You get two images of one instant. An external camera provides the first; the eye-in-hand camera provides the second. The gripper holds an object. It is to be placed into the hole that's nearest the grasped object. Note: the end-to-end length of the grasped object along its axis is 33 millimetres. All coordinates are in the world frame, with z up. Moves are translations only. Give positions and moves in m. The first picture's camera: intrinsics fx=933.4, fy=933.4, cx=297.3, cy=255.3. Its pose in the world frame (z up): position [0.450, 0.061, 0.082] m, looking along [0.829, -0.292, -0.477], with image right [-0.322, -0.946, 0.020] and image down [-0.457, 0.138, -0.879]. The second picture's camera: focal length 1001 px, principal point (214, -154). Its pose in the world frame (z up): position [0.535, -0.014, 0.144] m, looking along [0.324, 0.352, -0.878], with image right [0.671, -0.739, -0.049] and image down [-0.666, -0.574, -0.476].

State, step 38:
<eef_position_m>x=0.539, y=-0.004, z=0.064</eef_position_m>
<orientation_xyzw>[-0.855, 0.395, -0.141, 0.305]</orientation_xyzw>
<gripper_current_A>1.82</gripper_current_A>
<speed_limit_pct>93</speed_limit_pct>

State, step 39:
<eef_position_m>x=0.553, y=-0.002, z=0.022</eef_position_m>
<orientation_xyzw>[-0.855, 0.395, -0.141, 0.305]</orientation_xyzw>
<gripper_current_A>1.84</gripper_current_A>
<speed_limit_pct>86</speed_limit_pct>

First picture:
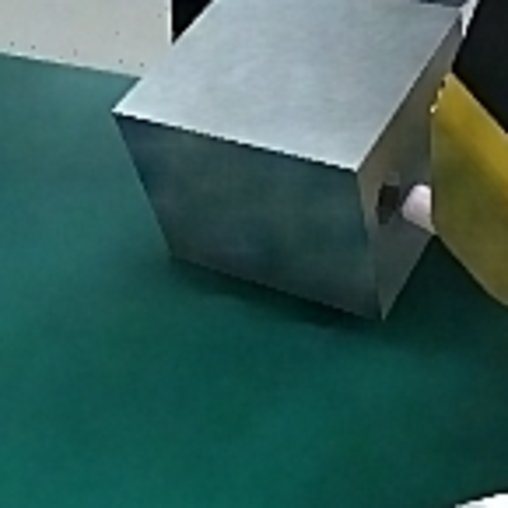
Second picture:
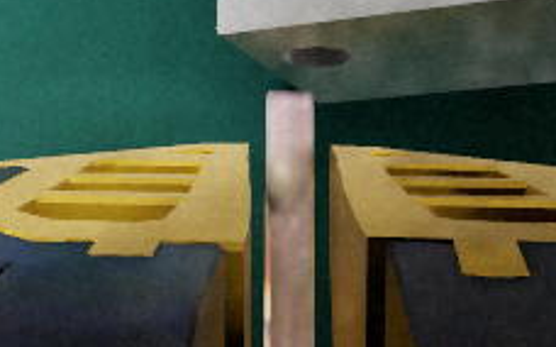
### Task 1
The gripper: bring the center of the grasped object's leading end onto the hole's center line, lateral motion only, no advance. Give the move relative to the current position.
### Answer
x=0.002, y=-0.003, z=-0.002
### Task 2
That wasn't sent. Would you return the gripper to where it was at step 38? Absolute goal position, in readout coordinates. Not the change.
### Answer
x=0.539, y=-0.004, z=0.064
